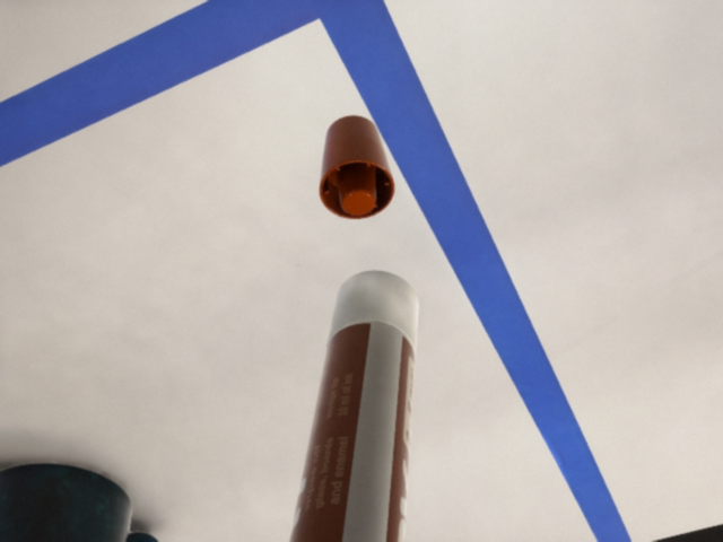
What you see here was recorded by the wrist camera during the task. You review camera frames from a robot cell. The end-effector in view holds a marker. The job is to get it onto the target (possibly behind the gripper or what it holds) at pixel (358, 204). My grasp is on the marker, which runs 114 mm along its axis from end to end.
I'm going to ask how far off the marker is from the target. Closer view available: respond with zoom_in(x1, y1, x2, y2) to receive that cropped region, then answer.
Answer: zoom_in(220, 160, 530, 470)
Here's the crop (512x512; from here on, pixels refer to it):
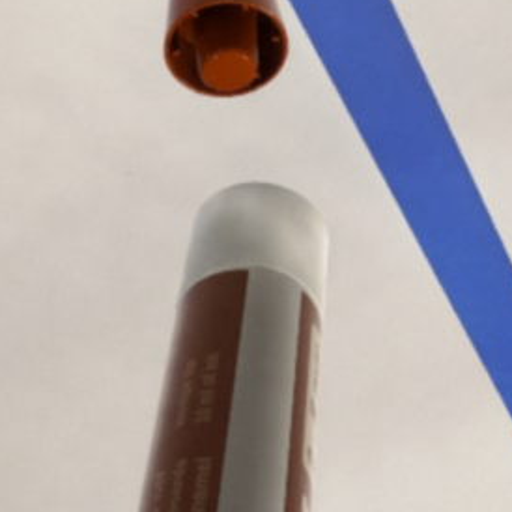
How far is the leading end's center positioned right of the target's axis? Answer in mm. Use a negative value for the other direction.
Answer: 2
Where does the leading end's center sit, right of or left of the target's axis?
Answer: Right
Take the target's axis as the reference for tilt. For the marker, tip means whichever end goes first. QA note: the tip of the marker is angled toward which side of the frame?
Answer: Right
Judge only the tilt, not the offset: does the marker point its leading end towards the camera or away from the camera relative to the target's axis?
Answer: Away
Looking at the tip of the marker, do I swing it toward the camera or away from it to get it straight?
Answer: Toward
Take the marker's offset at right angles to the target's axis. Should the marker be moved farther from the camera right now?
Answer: Yes
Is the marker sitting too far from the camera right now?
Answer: No
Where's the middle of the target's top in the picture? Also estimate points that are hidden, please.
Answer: [228, 72]
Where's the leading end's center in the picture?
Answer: [259, 236]
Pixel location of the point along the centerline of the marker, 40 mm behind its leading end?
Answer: [229, 472]
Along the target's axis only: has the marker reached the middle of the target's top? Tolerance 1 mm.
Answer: No
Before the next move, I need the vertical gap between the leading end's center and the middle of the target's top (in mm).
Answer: 36 mm
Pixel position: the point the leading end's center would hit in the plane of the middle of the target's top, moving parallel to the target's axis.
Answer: [242, 60]
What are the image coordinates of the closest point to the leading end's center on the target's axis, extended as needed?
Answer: [243, 248]
